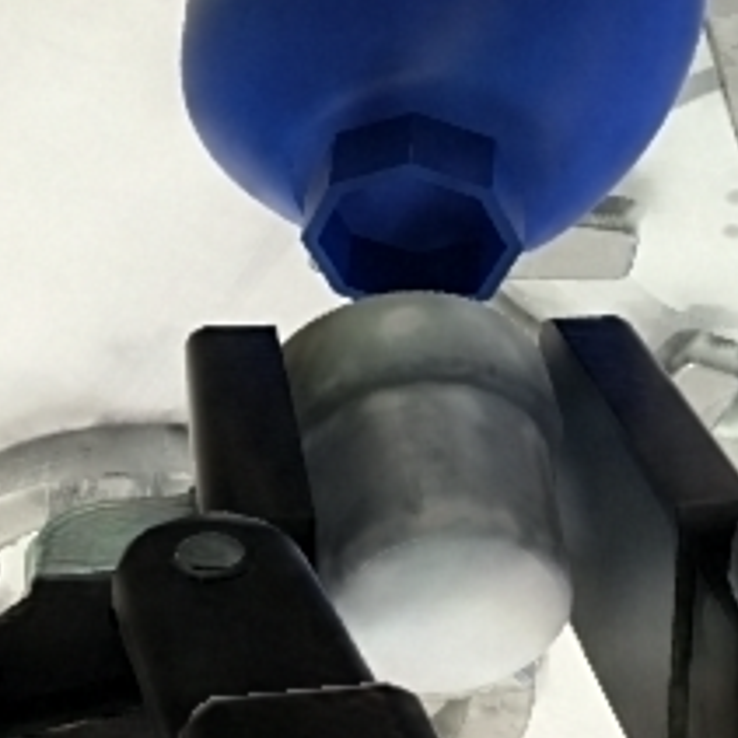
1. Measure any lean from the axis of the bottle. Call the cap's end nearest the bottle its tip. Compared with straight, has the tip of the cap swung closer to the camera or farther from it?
farther

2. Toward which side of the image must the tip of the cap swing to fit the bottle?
Right

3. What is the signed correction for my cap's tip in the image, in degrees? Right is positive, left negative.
12°

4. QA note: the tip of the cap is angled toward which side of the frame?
Left
